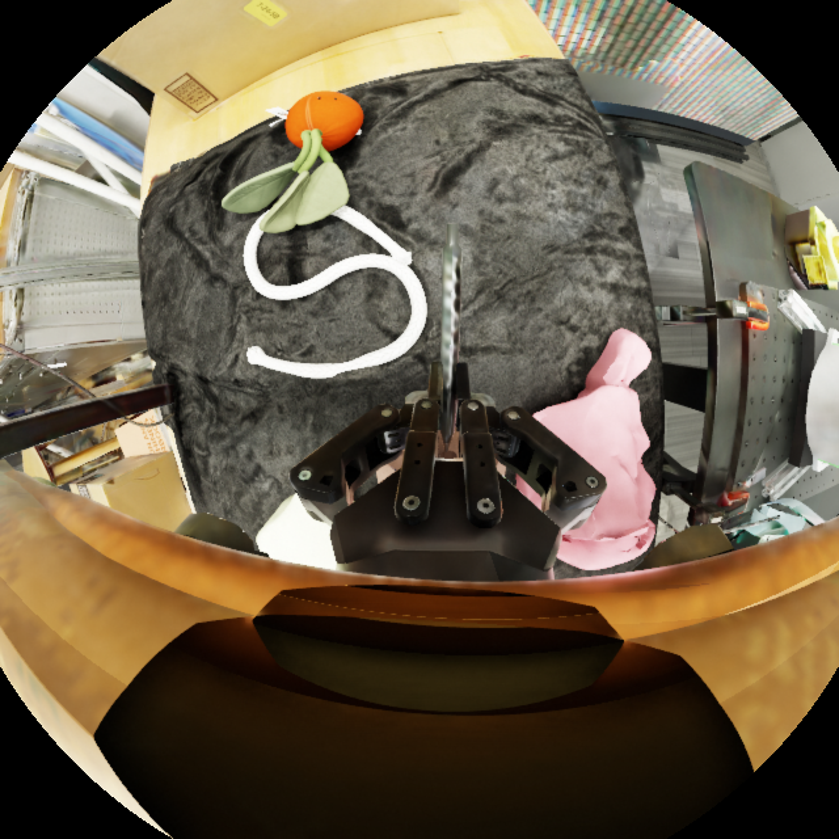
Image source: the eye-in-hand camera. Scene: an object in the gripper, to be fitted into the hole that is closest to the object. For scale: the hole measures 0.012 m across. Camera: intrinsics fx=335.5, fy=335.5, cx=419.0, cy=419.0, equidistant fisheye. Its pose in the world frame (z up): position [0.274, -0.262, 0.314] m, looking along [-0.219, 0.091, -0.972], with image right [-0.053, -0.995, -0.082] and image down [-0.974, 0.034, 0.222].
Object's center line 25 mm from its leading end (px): (447, 421)
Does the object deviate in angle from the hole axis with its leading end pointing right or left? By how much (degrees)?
Left, 1.2°
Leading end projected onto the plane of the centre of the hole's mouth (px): (446, 454)
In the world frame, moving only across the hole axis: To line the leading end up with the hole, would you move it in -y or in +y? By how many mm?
-y, 1.6 mm
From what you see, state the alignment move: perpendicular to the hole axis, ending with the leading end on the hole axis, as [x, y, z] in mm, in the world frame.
[-0.8, -1.6, 1.8]
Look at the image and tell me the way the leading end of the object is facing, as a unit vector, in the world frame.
[-0.92, 0.07, -0.39]
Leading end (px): (446, 451)
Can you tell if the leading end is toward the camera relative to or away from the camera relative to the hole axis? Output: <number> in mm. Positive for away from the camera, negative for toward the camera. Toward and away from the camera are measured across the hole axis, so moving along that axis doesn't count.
1.9
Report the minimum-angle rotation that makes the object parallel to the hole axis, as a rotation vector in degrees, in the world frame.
[0, 0, 1]
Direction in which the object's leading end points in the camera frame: [0.01, 0.81, 0.59]
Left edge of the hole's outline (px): (439, 456)
